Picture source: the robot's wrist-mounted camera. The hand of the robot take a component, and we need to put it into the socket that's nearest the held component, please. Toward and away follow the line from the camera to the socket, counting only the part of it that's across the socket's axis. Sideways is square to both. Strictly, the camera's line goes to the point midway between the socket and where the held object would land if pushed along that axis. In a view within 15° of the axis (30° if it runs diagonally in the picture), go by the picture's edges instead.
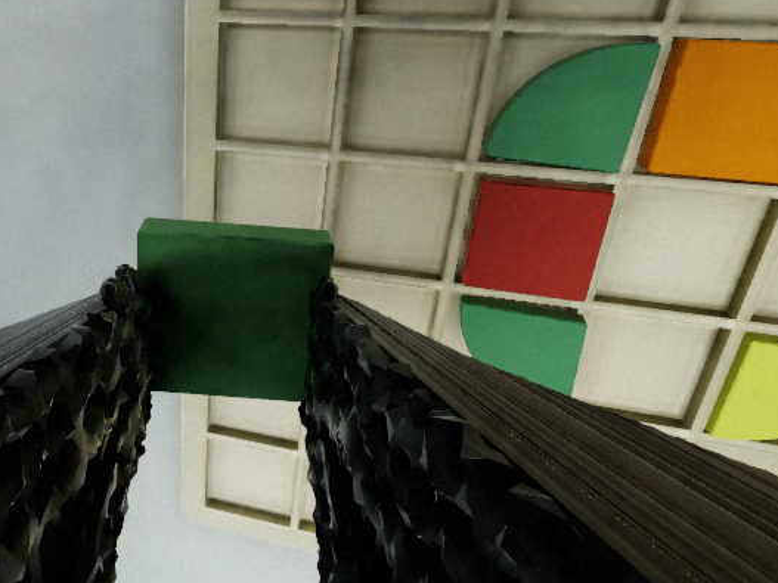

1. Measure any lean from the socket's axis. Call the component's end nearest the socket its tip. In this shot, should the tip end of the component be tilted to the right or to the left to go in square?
It should be tilted to the right.

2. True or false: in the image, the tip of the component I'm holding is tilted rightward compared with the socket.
False

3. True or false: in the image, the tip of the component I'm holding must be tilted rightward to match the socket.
True

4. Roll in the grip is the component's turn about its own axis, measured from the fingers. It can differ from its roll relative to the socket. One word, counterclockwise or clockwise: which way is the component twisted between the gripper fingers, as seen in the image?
clockwise

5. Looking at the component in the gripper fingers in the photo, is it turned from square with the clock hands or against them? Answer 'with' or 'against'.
with

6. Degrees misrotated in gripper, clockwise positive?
+2°

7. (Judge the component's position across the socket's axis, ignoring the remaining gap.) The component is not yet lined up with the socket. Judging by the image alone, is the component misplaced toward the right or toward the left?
Toward the right

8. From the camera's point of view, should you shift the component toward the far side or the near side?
The far side

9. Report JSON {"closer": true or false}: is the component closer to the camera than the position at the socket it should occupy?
{"closer": true}

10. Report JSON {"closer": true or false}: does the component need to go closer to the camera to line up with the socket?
{"closer": false}

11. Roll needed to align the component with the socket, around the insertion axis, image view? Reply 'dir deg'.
ccw 2

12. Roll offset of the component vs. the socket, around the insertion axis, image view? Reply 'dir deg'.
cw 2
